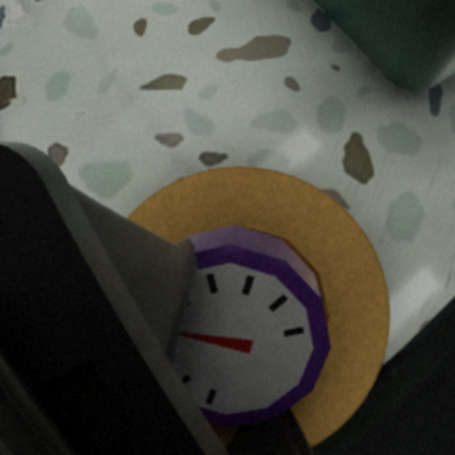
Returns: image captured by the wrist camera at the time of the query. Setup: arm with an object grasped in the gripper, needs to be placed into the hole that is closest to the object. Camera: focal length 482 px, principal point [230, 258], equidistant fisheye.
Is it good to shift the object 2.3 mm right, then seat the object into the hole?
No. Swing the object's top 3 degrees right and 25 degrees up in the image, pivoting on its leading end. Then make that move, and push it straight in.
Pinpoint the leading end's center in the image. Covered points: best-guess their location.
[233, 311]
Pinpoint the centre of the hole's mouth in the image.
[240, 313]
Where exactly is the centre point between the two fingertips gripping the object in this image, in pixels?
[182, 353]
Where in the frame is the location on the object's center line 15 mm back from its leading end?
[229, 335]
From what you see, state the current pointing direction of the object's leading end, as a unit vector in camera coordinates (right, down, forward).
[0.06, -0.28, 0.96]
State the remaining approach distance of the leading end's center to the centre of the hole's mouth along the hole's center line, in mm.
Can't tell exactly when looking along the axis: probably 5 to 20 mm. A look from the side would help.
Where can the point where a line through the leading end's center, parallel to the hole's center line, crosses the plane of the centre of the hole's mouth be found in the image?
[233, 313]
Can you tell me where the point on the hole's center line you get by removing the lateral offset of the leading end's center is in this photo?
[241, 311]
